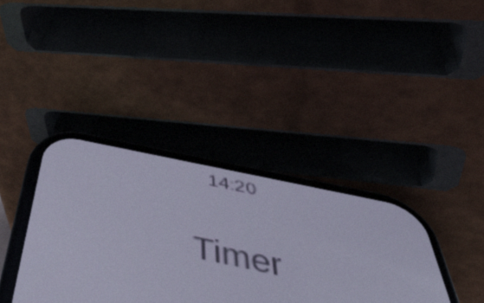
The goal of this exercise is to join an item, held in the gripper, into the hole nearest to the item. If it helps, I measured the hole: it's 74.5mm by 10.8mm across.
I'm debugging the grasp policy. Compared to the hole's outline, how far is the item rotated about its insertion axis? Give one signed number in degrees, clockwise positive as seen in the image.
17°
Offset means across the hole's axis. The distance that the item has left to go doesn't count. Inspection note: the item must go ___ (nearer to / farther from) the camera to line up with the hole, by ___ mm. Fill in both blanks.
Farther from, 1 mm
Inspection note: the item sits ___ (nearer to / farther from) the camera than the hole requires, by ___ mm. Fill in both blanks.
Nearer to, 1 mm
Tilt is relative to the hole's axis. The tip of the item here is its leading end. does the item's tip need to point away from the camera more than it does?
no
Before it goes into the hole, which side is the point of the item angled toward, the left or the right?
It's angled toward the left.
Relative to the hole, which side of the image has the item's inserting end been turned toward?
Left
